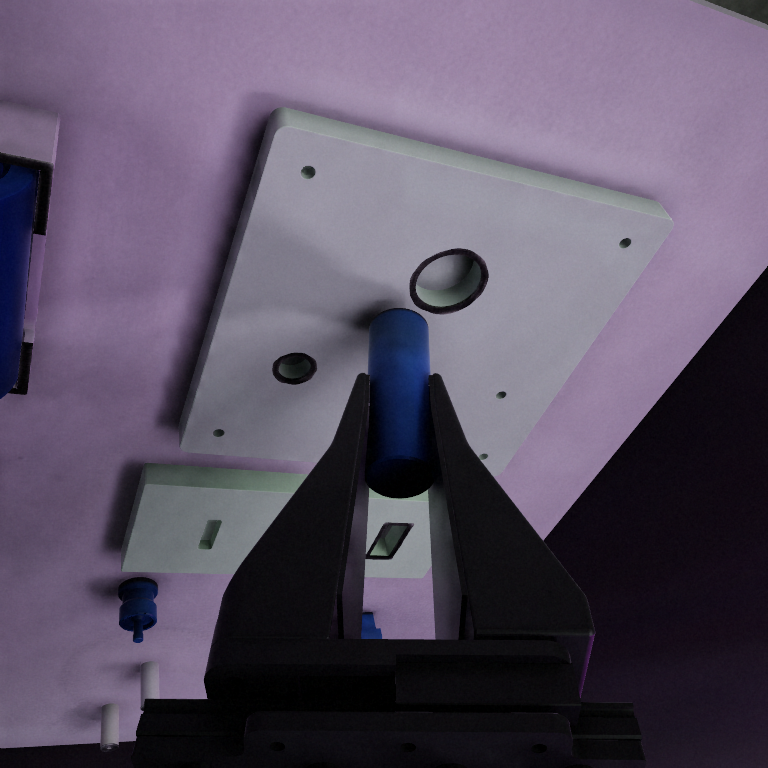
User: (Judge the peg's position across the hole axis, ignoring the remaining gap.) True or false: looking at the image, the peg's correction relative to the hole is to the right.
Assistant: True
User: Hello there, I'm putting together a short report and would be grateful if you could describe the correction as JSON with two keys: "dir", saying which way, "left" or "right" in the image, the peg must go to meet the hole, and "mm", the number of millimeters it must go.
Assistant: {"dir": "right", "mm": 17}
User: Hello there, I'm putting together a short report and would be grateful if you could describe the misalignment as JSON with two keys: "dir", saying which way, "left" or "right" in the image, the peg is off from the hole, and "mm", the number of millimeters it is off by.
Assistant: {"dir": "left", "mm": 17}
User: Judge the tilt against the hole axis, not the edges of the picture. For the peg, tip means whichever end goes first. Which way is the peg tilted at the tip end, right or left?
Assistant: Right
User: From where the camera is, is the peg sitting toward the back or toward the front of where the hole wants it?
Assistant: back
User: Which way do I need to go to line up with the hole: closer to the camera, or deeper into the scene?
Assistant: Closer to the camera.
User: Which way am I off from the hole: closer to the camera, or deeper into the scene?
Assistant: Deeper into the scene.
